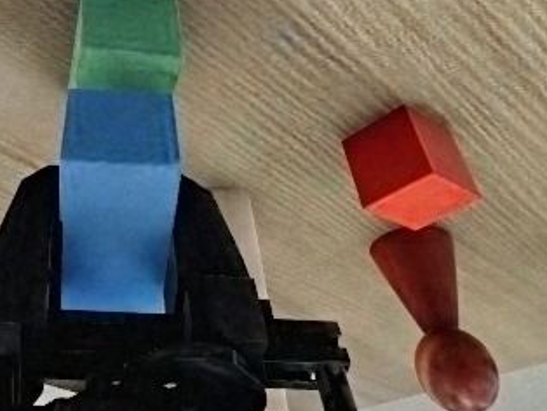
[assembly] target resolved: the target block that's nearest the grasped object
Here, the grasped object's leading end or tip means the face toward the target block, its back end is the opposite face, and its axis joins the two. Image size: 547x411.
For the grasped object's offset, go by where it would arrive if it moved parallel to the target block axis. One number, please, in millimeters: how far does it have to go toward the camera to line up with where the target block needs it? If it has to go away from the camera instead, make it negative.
+3.6 mm

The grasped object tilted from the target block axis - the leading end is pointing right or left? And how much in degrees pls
right, 1°

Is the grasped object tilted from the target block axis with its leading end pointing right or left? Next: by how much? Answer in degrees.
right, 1°

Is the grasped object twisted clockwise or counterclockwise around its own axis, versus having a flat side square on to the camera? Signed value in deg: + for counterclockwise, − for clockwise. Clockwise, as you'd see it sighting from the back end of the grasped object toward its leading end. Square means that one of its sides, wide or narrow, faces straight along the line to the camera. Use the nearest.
-3

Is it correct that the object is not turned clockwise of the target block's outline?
Yes

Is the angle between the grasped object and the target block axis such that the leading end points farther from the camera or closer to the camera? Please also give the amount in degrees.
farther, 15°

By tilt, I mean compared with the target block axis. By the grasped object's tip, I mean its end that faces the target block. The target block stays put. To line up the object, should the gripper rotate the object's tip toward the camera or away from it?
Rotate the tip 15° toward the camera.

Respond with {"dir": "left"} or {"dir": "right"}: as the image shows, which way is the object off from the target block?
{"dir": "left"}

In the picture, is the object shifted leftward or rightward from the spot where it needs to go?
It's shifted leftward.
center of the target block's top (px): [117, 118]
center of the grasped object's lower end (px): [113, 172]
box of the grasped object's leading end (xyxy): [62, 86, 173, 245]
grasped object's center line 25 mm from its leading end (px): [113, 240]
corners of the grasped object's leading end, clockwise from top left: [67, 86], [173, 92], [153, 245], [62, 240]
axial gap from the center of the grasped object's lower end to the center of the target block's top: 16.4 mm
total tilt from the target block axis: 15°
